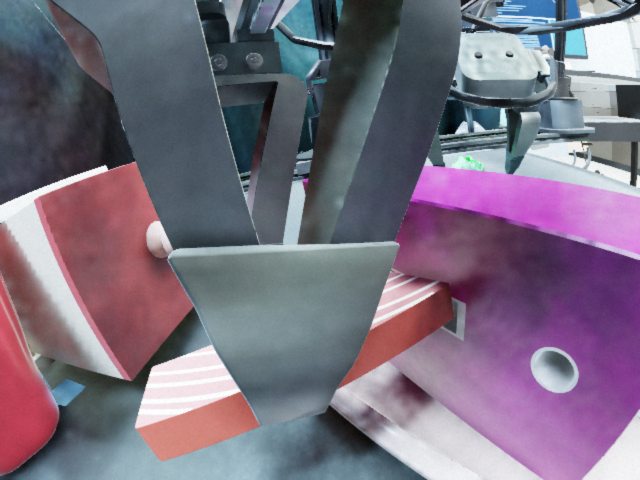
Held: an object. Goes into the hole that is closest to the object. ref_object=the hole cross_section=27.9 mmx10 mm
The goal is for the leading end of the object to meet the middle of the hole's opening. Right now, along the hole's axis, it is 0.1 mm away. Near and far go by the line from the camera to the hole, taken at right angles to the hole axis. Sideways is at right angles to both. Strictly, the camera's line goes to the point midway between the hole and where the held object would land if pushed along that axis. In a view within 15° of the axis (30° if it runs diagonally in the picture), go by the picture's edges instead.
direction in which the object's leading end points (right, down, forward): [0.88, -0.33, 0.35]
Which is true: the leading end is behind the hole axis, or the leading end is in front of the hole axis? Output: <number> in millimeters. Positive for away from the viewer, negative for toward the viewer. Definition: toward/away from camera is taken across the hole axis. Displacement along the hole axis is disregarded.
-1.5
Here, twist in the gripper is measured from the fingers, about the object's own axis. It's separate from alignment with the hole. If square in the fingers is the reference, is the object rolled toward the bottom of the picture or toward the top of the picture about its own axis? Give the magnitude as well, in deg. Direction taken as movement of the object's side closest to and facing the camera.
1° up
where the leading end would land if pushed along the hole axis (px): (417, 290)
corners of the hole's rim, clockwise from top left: (385, 267), (457, 302), (456, 334), (389, 295)
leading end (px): (417, 290)
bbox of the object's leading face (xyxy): [385, 269, 456, 316]
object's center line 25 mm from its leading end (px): (339, 332)
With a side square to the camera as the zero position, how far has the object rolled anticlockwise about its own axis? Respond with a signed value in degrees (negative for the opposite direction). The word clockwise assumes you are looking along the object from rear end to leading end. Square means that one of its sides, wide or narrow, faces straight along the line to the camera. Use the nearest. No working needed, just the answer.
-28
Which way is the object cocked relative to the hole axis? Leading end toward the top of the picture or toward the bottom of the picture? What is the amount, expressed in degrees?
1° down
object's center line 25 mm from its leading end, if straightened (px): (340, 334)
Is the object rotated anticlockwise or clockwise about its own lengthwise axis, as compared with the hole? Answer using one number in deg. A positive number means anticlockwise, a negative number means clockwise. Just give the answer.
13
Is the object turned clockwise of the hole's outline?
No.
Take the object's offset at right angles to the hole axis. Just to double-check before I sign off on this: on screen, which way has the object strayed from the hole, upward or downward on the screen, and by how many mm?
Upward, 2.0 mm
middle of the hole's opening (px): (418, 298)
